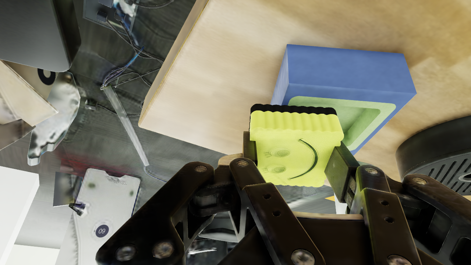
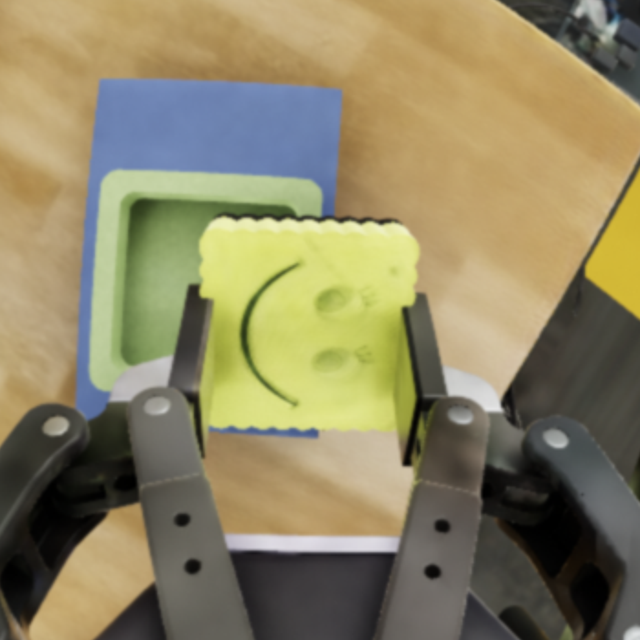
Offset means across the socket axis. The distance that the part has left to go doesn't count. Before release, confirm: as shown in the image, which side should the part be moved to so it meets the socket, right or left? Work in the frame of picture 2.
Left
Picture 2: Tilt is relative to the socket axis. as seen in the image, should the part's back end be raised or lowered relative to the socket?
it should be raised.
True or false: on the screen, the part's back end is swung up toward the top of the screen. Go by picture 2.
False
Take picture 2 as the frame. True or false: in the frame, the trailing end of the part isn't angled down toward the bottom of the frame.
False
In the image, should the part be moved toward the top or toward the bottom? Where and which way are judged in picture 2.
Top
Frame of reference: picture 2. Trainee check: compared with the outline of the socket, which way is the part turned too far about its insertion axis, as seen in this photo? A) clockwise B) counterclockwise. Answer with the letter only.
B
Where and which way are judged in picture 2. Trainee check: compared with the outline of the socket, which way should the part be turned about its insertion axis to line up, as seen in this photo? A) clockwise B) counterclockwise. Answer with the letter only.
A
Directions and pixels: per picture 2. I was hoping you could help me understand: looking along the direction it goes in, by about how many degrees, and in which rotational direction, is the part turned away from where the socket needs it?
2° counterclockwise
